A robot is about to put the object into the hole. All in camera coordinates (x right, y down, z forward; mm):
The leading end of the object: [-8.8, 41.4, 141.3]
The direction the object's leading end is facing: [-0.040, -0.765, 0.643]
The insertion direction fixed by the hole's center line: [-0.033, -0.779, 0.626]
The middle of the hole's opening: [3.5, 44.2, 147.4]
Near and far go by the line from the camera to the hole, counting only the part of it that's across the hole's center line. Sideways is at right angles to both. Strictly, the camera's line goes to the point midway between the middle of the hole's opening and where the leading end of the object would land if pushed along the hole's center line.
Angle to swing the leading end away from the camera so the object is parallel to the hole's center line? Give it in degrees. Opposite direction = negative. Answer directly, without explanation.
-1

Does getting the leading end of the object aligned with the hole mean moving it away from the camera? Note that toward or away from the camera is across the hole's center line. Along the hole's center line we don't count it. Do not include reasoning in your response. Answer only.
yes

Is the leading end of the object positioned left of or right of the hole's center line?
left

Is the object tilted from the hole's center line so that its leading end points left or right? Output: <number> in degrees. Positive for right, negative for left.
0
